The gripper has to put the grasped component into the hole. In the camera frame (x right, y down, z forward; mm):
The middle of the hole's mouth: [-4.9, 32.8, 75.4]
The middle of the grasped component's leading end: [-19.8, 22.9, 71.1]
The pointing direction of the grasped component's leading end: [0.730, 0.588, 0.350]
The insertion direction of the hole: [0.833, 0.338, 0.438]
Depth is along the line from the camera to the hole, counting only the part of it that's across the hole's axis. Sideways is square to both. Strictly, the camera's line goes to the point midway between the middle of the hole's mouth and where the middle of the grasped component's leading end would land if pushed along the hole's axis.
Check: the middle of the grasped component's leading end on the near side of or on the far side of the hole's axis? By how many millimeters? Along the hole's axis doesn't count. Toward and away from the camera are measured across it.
2.0 mm to the far side
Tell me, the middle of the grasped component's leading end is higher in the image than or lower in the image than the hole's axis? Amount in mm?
4.8 mm higher
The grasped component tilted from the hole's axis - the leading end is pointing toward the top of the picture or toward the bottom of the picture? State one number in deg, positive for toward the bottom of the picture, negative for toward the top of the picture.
+16
